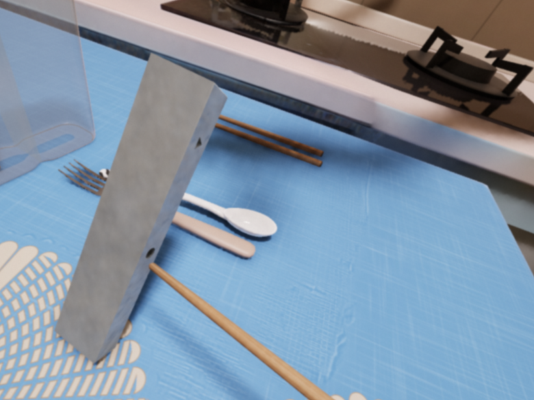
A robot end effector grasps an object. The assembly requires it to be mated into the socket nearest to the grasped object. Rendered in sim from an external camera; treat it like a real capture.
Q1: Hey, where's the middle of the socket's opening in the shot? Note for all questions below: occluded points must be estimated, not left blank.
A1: [150, 253]
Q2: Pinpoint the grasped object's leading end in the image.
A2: [150, 264]
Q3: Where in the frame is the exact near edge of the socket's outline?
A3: [148, 251]
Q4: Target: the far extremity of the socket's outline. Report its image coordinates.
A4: [152, 254]
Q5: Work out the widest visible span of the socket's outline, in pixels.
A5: 13
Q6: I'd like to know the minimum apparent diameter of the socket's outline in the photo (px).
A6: 5
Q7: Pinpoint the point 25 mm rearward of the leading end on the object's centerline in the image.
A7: [187, 293]
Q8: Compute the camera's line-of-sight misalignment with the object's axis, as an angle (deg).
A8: 60
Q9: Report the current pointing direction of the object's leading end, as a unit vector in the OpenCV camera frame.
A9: [-0.78, -0.51, 0.36]
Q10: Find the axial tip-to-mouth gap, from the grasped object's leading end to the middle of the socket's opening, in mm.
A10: 4.6
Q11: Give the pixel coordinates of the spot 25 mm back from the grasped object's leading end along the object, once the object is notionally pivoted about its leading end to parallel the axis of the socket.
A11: [190, 292]
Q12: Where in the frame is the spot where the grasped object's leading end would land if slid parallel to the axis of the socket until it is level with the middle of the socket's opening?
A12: [143, 259]
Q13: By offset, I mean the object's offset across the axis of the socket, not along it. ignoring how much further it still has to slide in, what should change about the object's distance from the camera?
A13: make it farther
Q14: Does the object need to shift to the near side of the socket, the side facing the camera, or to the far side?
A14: far
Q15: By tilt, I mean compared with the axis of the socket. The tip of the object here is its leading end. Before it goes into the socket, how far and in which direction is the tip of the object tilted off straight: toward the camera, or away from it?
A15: 8° away from the camera
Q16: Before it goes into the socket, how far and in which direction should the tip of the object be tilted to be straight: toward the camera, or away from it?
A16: 8° toward the camera
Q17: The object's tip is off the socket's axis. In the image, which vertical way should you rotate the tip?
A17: Down
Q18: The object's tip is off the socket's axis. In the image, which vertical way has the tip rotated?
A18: Up
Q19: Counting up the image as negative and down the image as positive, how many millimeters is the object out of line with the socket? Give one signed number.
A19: +4.7 mm
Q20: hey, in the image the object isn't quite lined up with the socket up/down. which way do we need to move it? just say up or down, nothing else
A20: up
